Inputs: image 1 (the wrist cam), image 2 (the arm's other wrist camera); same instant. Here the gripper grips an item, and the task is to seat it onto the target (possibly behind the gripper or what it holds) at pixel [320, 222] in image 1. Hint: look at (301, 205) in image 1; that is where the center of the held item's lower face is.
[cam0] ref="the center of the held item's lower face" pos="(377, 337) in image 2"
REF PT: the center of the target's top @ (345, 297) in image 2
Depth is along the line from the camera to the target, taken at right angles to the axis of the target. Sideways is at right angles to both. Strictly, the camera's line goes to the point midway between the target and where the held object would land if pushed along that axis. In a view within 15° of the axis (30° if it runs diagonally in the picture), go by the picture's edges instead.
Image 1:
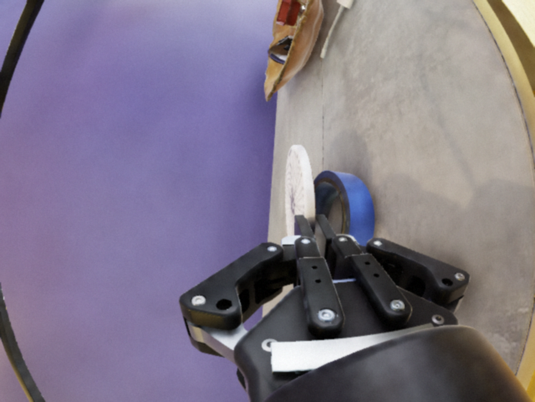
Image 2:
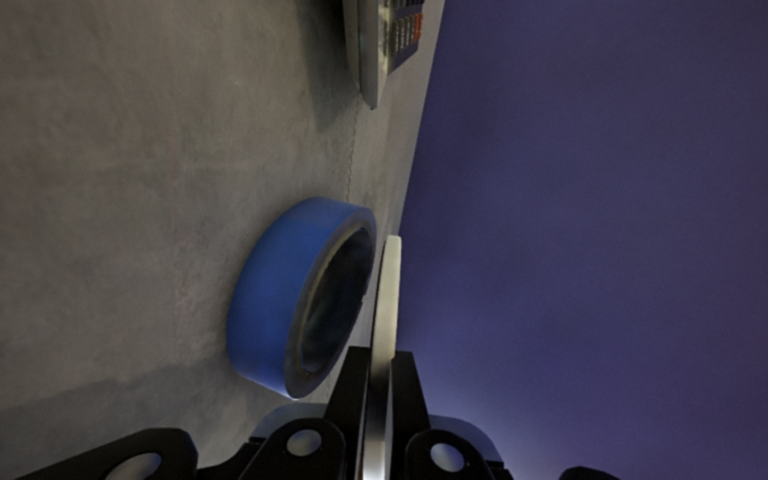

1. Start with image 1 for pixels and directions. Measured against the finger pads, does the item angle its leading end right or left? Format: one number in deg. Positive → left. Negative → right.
-88
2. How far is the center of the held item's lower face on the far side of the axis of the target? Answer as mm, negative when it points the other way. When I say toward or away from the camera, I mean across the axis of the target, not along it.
-4
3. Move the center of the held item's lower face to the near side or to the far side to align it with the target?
Far side
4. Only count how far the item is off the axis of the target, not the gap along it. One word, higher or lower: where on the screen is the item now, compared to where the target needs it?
higher
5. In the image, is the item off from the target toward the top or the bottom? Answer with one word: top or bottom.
top
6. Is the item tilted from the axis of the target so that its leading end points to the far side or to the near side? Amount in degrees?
Near side, 12 degrees
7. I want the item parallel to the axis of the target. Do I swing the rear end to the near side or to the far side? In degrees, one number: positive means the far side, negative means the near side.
-12
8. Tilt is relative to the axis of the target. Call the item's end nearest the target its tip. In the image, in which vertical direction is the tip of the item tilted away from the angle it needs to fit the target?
Up
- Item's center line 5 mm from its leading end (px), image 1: (295, 205)
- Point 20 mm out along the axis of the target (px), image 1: (300, 220)
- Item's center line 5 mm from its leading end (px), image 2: (387, 338)
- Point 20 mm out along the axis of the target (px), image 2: (381, 309)
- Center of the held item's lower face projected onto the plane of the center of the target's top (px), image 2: (338, 323)
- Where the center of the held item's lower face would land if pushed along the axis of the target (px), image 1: (324, 207)
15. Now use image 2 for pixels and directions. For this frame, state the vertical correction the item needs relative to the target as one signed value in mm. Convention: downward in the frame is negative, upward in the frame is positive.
+13 mm
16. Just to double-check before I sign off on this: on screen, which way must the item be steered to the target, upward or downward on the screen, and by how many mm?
Upward, 13 mm
